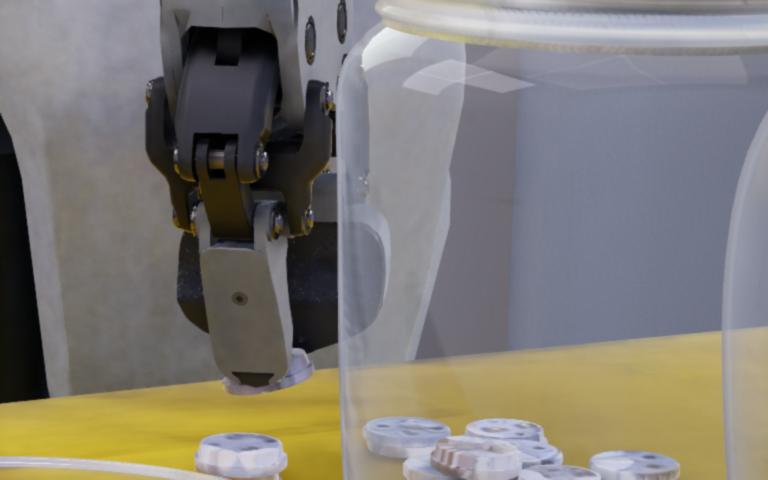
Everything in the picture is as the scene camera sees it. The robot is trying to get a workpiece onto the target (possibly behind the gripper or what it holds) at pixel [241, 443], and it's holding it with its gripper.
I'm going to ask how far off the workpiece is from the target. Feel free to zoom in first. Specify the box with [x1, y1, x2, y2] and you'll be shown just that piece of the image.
[160, 260, 380, 480]
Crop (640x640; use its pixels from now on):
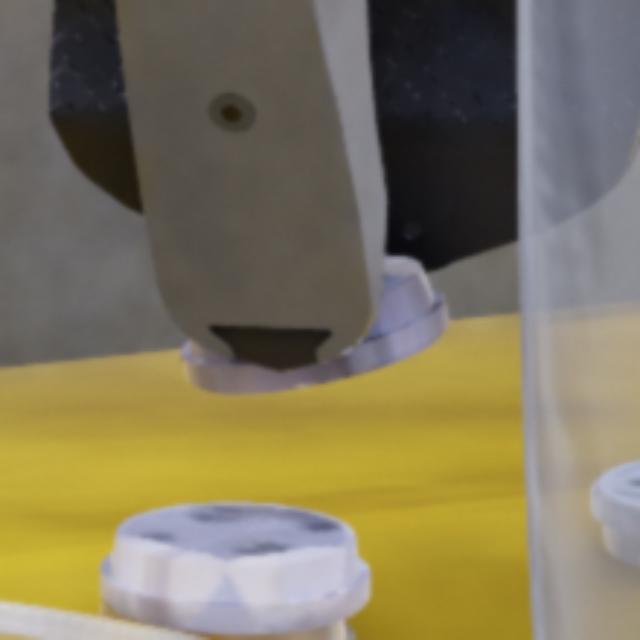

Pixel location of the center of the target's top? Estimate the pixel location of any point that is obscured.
[236, 532]

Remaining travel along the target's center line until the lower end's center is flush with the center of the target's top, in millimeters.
16.2 mm

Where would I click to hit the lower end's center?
[318, 355]

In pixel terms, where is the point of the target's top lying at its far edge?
[237, 501]

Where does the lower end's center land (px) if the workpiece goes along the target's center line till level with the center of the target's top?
[314, 518]

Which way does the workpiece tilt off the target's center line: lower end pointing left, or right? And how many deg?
13° right

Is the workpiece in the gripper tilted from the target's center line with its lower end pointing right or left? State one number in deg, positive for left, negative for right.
-13

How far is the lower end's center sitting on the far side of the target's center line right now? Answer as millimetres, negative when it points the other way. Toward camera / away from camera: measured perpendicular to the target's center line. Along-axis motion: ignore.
+5.8

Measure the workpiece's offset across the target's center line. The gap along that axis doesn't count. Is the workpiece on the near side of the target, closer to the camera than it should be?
No

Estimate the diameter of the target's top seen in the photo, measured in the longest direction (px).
241

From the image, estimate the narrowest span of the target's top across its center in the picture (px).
62

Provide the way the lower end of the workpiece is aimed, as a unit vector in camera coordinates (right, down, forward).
[0.20, 0.96, 0.18]
